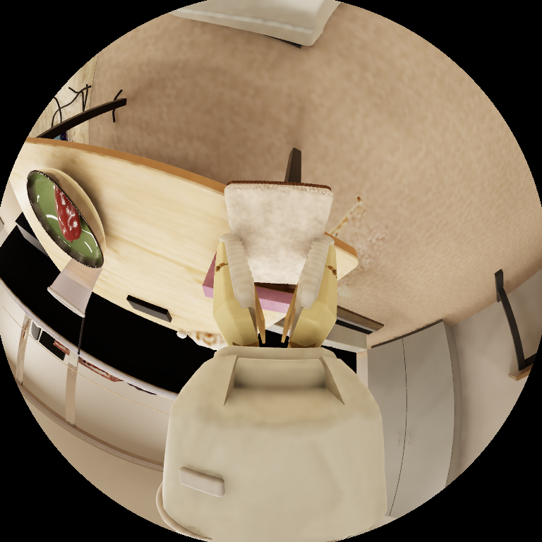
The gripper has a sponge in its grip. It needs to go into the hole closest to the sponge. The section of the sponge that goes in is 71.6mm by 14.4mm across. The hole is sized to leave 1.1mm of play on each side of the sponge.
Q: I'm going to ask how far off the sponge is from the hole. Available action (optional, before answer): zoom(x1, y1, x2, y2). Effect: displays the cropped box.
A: zoom(230, 110, 430, 310)
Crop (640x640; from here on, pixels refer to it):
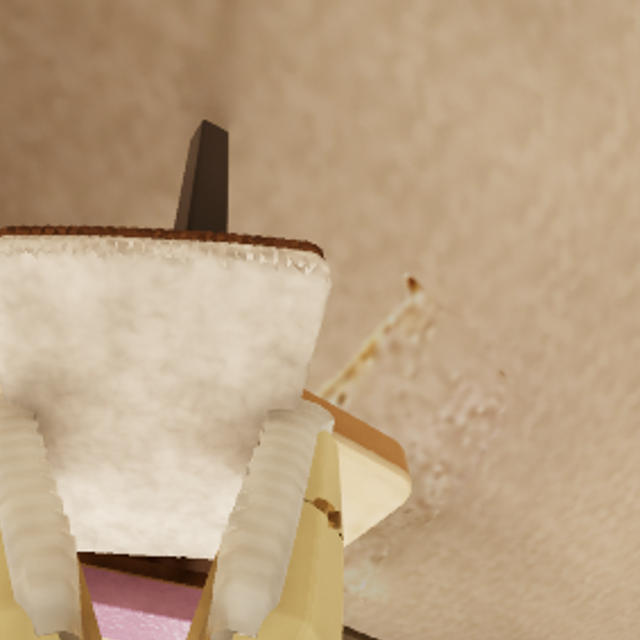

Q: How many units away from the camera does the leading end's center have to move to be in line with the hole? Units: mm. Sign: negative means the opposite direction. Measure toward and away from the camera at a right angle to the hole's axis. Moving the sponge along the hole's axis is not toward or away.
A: 0.1

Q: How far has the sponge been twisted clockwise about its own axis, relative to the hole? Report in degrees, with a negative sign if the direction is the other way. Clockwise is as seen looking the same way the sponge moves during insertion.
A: -6

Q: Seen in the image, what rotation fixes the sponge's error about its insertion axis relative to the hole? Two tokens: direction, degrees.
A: clockwise 6

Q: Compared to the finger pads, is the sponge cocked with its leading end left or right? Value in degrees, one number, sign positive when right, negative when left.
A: 0

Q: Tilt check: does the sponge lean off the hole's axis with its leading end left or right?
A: Right

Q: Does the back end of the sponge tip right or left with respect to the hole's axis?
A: Left

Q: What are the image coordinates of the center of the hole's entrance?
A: x=139, y=553

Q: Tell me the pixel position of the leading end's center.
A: x=142, y=541

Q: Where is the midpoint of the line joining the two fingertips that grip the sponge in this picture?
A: x=150, y=409

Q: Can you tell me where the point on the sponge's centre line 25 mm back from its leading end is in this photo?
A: x=145, y=492

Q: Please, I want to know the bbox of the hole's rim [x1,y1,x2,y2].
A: [25, 512, 246, 595]

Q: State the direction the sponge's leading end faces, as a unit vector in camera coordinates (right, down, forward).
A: [-0.01, 0.60, 0.80]

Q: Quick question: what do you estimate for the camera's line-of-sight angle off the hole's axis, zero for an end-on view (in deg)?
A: 34

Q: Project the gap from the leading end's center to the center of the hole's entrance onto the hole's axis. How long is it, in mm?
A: 7.9 mm

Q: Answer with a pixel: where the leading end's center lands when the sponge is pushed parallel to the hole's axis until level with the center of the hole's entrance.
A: x=139, y=554

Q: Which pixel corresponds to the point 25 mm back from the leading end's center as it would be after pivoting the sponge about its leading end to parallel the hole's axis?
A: x=156, y=493
